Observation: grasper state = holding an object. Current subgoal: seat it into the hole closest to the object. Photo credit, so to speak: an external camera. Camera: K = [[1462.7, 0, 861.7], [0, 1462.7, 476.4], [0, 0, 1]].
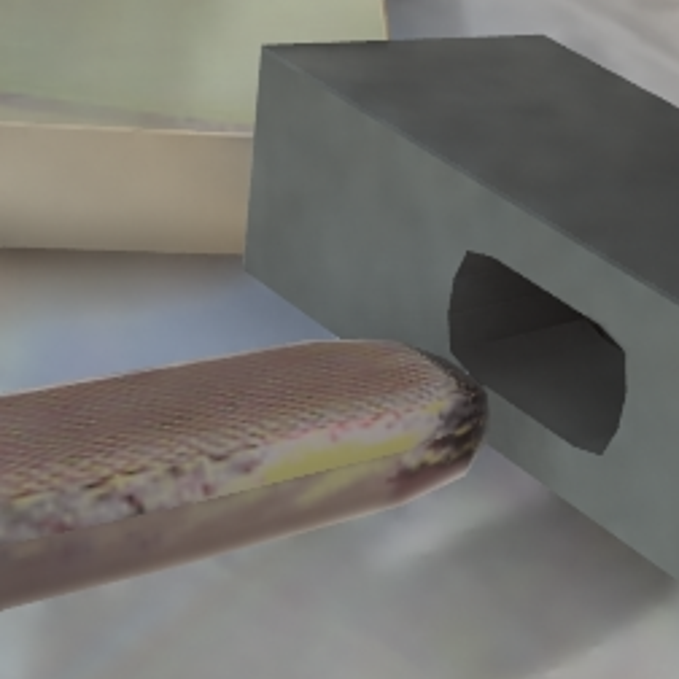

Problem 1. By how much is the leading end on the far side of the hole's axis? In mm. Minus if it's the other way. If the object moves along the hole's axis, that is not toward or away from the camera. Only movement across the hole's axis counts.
+1.8

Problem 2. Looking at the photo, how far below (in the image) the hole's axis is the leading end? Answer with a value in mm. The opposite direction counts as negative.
+2.7

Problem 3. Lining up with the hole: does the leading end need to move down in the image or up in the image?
Up

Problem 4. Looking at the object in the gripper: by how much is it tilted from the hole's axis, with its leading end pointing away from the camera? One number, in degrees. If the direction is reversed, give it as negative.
-12

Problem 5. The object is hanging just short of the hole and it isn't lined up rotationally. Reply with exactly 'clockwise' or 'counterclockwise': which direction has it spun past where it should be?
counterclockwise

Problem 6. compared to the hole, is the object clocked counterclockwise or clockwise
counterclockwise

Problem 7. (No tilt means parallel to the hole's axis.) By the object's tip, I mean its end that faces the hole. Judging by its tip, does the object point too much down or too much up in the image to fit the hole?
down

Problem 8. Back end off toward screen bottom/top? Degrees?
Toward screen top, 4°

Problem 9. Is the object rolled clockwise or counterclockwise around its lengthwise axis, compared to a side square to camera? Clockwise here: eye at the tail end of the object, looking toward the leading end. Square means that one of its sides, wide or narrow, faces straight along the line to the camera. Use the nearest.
Clockwise
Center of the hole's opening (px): (533, 352)
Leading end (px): (461, 399)
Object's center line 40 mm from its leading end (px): (18, 487)
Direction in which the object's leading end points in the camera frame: [0.73, -0.22, 0.64]
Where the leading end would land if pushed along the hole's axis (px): (529, 379)
